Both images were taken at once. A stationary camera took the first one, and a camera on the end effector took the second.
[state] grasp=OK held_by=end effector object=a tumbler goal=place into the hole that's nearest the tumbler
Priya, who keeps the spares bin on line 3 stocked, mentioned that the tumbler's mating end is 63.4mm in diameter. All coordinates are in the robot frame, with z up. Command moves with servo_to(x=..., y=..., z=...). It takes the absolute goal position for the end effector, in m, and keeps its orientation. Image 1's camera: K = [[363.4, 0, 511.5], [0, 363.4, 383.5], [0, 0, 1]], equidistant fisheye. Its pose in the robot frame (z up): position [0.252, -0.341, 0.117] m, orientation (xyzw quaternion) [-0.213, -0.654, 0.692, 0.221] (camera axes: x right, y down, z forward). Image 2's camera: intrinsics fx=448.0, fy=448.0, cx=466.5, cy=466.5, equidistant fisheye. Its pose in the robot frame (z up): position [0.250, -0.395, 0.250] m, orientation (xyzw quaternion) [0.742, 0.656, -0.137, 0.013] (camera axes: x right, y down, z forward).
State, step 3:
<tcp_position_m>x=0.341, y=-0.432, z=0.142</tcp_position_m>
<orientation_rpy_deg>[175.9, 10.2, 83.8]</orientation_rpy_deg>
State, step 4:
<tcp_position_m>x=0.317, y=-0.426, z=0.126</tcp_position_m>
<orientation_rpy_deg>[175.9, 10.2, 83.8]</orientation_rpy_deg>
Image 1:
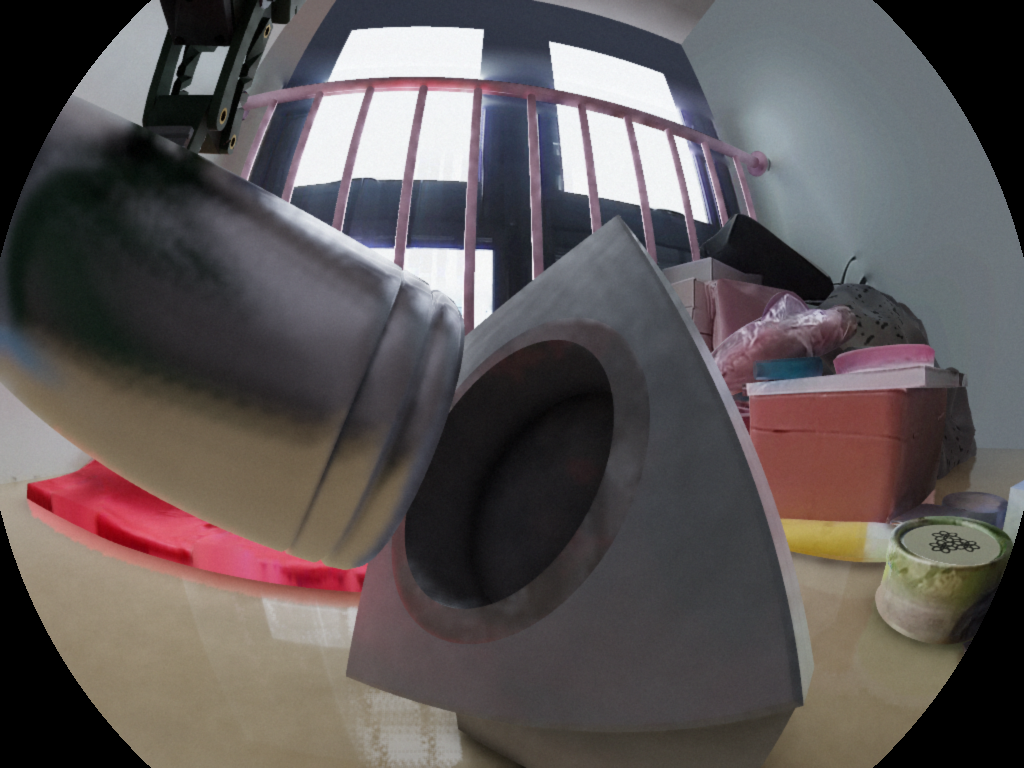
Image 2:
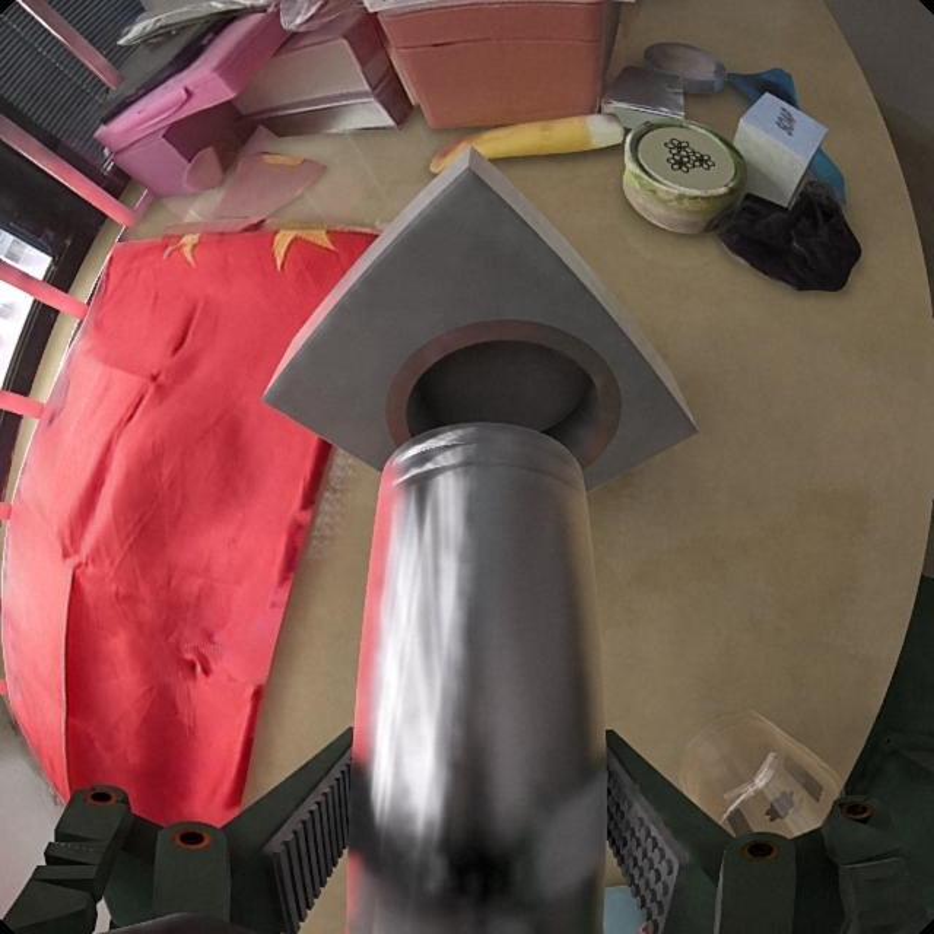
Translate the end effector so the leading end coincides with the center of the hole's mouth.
servo_to(x=0.297, y=-0.417, z=0.119)

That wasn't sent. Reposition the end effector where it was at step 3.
servo_to(x=0.341, y=-0.432, z=0.142)

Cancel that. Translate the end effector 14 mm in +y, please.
servo_to(x=0.317, y=-0.412, z=0.126)
